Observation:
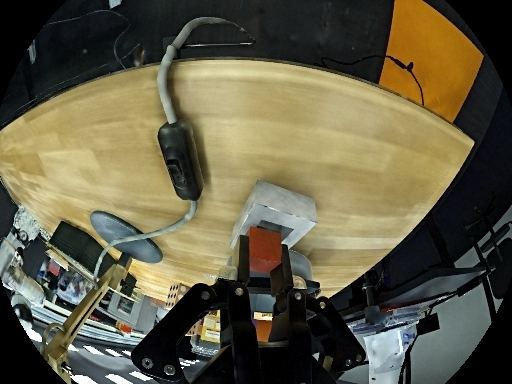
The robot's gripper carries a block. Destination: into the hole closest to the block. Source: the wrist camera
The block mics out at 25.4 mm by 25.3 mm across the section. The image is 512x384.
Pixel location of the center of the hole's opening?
[270, 233]

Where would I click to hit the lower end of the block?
[260, 237]

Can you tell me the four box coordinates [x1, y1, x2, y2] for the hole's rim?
[249, 219, 294, 245]

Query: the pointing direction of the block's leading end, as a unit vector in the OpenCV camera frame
[0.05, -0.71, 0.70]

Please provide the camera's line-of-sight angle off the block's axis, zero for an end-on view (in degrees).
59

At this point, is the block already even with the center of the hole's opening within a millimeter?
no

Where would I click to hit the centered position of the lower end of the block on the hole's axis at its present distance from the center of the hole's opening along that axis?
[270, 238]

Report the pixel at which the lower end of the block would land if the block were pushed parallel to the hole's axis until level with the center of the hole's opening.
[260, 232]

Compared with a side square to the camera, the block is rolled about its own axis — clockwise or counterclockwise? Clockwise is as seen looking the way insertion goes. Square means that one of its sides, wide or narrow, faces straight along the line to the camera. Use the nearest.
clockwise

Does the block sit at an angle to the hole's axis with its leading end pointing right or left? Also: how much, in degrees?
2° left

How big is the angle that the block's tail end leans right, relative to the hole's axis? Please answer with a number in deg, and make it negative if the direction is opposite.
2
